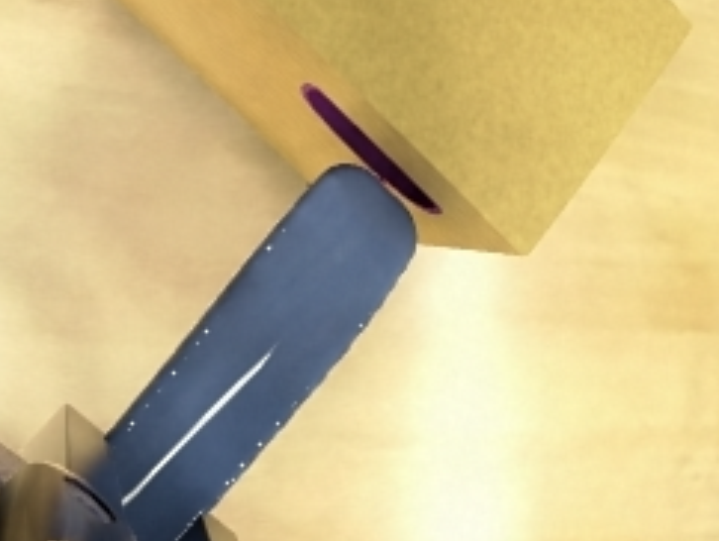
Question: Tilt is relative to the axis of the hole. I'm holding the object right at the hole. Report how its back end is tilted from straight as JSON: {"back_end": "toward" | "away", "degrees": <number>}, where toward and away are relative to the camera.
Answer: {"back_end": "toward", "degrees": 9.4}
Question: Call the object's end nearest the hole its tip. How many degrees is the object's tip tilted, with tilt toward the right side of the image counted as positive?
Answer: -2.5°
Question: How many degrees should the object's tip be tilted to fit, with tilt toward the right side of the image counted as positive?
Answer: 2.5°
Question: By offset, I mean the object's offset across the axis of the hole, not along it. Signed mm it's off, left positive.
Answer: -5.5 mm
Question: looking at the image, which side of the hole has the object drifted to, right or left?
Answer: right
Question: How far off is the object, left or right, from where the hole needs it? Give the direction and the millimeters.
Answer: 5.5 mm right
